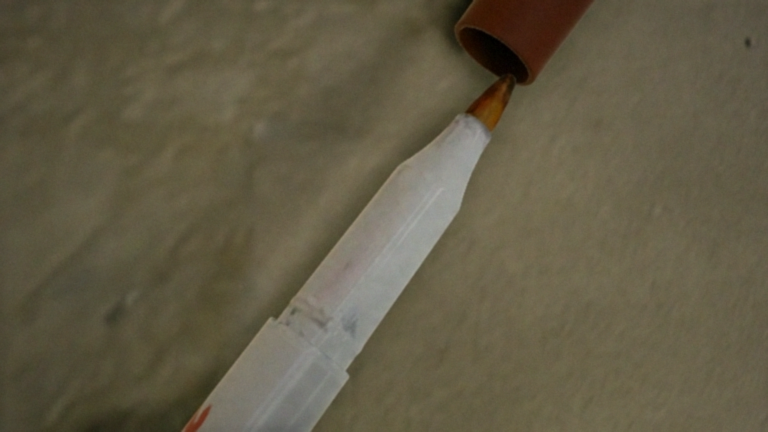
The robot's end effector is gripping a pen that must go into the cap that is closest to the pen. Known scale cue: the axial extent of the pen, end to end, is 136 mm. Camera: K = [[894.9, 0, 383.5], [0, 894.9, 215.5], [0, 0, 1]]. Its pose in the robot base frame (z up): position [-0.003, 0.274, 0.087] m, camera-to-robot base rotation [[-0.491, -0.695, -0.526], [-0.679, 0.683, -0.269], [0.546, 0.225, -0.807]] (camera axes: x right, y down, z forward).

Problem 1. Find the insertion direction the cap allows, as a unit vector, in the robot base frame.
[0.19, -0.98, 0.03]
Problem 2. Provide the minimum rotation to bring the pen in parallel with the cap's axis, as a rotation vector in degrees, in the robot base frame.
[-4, -1, 3]
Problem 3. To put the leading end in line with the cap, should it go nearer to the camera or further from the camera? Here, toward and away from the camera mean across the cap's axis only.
further
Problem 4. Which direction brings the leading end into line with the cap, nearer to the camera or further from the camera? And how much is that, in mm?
2 mm further
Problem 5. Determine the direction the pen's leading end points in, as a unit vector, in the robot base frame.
[0.13, -0.99, -0.04]
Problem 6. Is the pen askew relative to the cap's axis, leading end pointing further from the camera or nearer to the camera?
further
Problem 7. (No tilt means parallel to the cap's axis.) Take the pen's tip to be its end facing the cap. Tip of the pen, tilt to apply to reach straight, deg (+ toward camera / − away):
5°
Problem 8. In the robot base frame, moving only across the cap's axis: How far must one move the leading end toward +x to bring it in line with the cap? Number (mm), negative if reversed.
1
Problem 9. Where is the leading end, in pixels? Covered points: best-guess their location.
[512, 76]
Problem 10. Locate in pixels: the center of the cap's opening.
[493, 55]
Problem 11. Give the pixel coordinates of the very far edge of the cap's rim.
[485, 67]
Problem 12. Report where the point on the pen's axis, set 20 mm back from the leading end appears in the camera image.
[405, 218]
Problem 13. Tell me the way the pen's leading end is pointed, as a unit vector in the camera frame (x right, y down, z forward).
[0.59, -0.78, 0.23]
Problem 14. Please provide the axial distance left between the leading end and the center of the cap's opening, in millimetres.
2
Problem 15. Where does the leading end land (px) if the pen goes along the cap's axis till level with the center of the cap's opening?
[520, 65]
